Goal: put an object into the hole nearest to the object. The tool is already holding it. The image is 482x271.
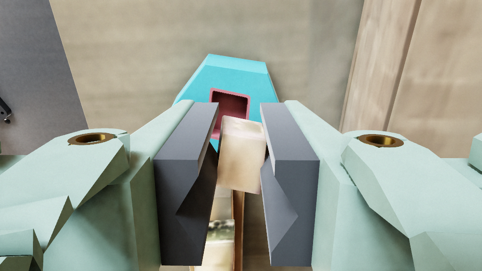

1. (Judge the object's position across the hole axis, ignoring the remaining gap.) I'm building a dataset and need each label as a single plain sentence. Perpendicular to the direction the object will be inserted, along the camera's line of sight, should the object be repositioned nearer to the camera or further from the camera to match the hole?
It should be repositioned further from the camera.

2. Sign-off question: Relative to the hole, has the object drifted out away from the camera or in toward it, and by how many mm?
In toward the camera, 3.4 mm

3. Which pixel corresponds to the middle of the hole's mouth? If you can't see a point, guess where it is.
[229, 118]

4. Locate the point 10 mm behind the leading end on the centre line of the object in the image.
[240, 161]

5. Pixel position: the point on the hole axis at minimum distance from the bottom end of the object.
[226, 153]

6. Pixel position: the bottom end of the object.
[240, 145]

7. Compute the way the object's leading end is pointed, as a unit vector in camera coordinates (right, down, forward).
[0.01, -0.45, 0.89]

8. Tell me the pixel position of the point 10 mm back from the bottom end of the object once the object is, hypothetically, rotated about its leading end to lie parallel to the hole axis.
[240, 161]

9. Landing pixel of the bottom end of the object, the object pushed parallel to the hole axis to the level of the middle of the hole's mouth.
[241, 111]

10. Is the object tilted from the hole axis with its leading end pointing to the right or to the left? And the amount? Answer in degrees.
0 degrees
